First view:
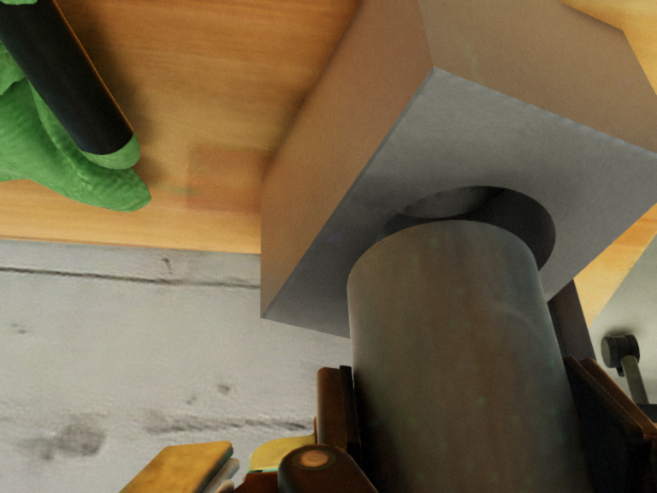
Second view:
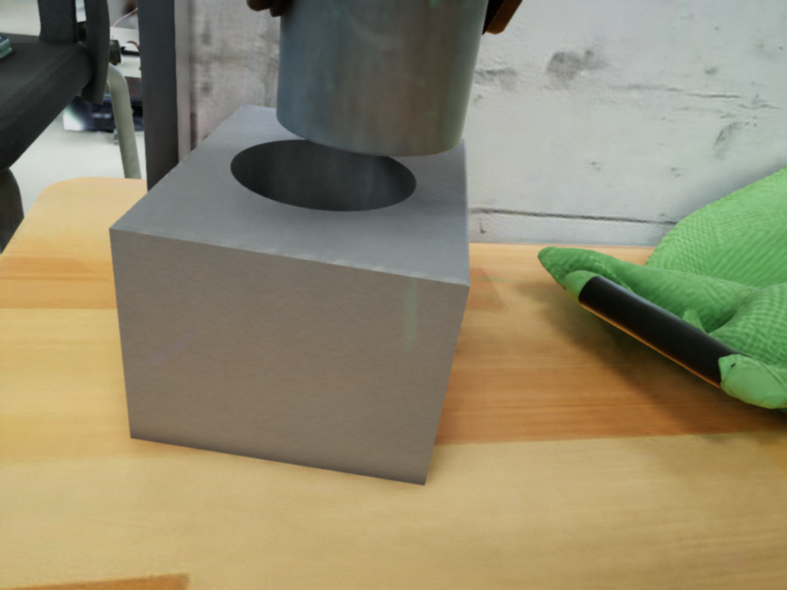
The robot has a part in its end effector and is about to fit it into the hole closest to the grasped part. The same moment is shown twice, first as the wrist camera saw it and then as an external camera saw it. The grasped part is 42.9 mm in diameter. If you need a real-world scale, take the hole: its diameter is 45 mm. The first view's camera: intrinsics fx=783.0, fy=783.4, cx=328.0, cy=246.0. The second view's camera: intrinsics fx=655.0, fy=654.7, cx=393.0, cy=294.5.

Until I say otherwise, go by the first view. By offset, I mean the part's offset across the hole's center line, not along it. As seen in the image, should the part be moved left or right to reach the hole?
Right
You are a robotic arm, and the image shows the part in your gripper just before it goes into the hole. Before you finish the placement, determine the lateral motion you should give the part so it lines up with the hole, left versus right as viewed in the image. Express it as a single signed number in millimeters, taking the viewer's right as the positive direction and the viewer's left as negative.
+6.5 mm
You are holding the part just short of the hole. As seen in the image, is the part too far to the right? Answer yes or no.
No
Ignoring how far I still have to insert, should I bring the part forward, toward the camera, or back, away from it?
I should bring it back.
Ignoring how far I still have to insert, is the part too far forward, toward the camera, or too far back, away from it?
It's too far forward.
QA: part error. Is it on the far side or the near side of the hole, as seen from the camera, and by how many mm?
Near side, 7.3 mm
